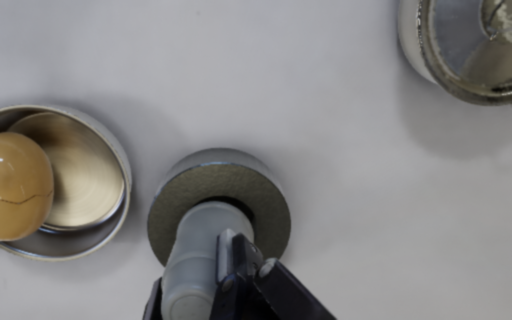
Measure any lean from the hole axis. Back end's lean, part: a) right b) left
b
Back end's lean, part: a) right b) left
b
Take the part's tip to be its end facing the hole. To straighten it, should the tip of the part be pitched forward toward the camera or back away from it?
The tip should be pitched forward toward the camera.
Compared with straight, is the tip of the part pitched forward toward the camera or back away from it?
The tip is pitched back away from the camera.
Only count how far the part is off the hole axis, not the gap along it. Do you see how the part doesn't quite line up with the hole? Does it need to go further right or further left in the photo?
It needs to go further right.
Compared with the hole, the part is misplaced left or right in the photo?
Left
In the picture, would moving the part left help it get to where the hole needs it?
No
